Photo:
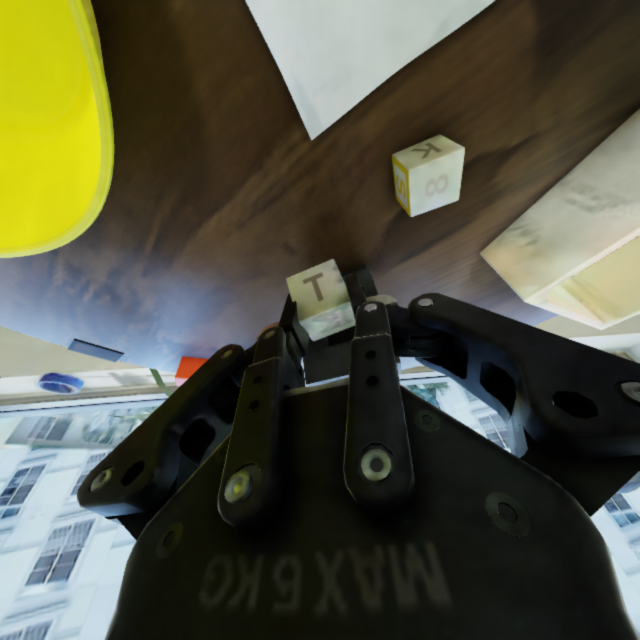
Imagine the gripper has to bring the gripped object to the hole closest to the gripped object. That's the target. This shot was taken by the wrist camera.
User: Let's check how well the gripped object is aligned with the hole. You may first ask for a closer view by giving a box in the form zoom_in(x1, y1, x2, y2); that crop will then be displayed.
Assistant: zoom_in(260, 220, 430, 390)
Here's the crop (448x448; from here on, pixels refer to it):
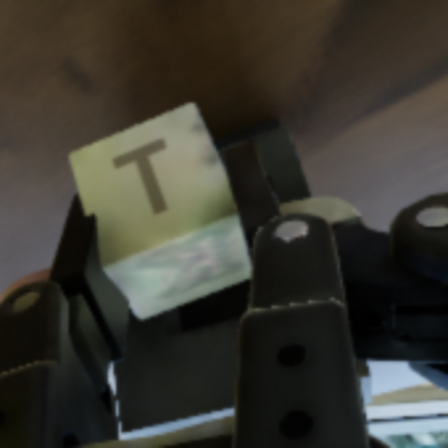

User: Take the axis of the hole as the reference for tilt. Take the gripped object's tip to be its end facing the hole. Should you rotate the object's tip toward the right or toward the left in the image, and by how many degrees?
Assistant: Toward the right, 5°

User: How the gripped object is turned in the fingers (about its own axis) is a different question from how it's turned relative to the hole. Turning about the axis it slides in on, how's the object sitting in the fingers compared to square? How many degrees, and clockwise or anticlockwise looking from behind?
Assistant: 9 degrees anticlockwise

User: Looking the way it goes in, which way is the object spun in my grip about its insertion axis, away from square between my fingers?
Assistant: Counterclockwise

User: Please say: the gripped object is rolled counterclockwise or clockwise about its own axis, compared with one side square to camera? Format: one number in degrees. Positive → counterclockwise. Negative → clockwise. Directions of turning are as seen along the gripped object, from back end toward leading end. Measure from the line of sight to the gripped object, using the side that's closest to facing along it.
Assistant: -4

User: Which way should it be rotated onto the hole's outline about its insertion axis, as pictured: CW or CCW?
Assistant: CW

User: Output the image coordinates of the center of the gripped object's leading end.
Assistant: [179, 247]

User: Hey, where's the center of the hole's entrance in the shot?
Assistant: [220, 253]

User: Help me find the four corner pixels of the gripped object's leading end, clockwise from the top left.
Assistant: [108, 220], [215, 177], [258, 276], [139, 322]

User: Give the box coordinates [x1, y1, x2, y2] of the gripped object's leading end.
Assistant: [108, 177, 258, 322]

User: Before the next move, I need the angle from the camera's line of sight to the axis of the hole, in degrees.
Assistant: 28

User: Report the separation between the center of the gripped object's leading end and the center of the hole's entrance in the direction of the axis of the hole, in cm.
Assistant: 0.6

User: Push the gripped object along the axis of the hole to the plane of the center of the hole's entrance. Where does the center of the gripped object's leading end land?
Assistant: [186, 256]

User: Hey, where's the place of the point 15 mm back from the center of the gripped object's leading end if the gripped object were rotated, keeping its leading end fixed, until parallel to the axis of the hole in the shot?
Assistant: [159, 219]

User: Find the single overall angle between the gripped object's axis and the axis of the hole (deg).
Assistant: 5
